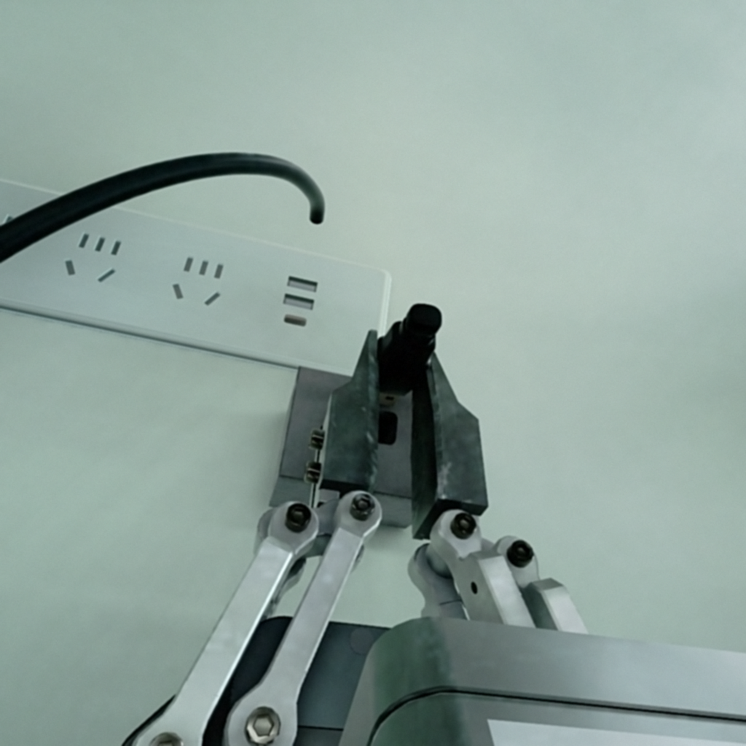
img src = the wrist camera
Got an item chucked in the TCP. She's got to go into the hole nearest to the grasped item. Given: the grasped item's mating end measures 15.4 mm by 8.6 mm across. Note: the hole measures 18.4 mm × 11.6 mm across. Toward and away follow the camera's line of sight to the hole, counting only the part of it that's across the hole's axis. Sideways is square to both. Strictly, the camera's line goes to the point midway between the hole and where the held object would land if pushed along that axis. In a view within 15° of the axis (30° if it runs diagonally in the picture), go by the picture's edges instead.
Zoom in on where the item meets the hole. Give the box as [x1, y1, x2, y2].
[270, 320, 470, 520]
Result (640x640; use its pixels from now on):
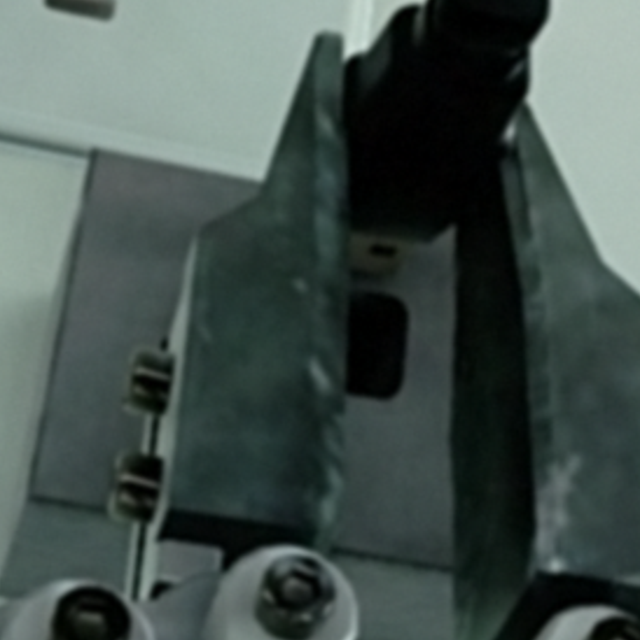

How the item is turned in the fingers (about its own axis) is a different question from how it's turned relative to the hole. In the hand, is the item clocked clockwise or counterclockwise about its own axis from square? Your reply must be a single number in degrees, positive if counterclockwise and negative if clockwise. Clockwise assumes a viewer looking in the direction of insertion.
2

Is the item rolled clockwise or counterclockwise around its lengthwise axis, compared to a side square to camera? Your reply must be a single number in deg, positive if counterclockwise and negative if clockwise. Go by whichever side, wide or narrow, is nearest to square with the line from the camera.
25

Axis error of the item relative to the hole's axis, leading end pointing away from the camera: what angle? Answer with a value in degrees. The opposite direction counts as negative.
0

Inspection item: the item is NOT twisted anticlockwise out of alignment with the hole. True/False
False

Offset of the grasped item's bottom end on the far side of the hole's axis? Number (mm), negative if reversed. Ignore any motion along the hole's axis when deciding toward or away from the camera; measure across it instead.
9.7

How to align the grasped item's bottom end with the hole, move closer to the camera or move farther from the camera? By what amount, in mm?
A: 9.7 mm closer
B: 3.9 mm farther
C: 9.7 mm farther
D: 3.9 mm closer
A
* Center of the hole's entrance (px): [319, 334]
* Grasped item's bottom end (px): [342, 248]
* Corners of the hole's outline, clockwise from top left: [238, 265], [410, 299], [400, 403], [223, 370]
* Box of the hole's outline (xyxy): [223, 265, 410, 403]
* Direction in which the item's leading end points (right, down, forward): [-0.23, 0.42, 0.88]
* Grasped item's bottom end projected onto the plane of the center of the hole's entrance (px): [341, 248]
